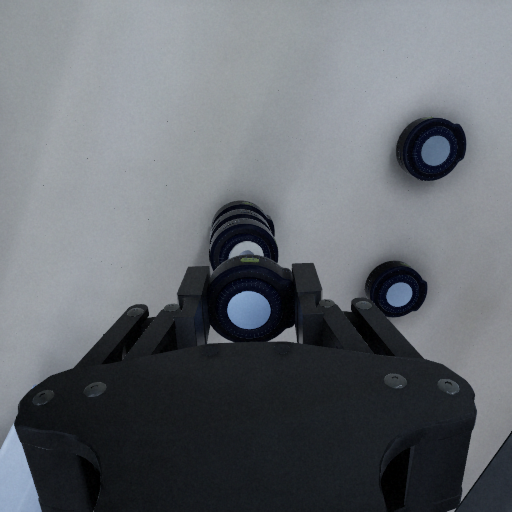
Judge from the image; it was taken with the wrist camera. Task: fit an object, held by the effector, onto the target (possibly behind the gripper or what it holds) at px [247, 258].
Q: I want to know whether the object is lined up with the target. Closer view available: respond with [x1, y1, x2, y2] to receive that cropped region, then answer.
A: [180, 210, 320, 350]
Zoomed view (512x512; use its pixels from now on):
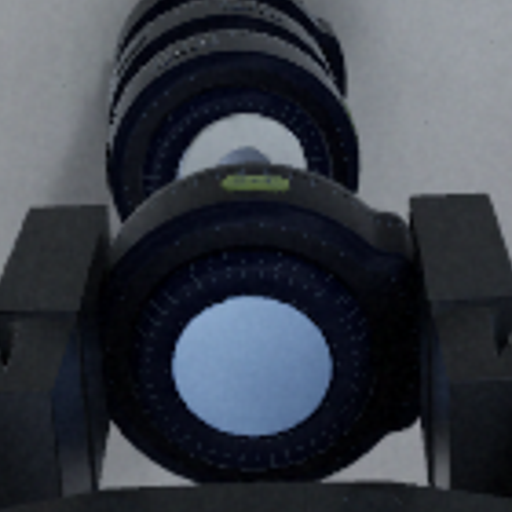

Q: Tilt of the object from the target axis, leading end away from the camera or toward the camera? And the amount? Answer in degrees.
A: 2° toward

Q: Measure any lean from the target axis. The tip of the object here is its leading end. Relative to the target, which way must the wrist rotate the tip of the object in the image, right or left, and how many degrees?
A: Left, 6 degrees

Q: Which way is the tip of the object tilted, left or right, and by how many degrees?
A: Right, 6 degrees

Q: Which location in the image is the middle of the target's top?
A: (245, 176)

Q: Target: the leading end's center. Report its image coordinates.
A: (264, 303)

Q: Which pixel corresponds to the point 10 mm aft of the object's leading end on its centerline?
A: (263, 355)

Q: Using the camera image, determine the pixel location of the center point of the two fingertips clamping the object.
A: (263, 300)

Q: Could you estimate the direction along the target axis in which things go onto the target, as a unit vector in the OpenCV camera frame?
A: [-0.09, -0.33, 0.94]

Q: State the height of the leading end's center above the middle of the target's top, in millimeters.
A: 35

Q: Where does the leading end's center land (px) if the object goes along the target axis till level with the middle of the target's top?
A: (238, 175)

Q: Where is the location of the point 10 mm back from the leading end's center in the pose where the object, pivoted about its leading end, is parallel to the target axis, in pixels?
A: (274, 349)
